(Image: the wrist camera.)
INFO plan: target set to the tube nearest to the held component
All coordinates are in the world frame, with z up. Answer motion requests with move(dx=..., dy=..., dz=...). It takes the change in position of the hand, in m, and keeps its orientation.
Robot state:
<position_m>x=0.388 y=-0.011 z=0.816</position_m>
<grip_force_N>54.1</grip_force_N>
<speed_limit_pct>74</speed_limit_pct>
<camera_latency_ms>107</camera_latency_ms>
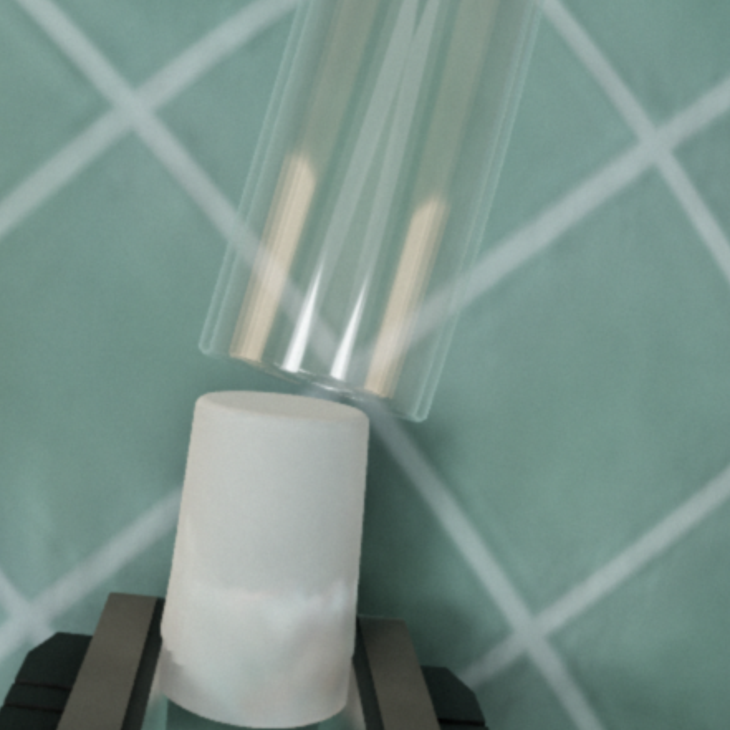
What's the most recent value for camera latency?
107 ms

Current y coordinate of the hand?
-0.011 m
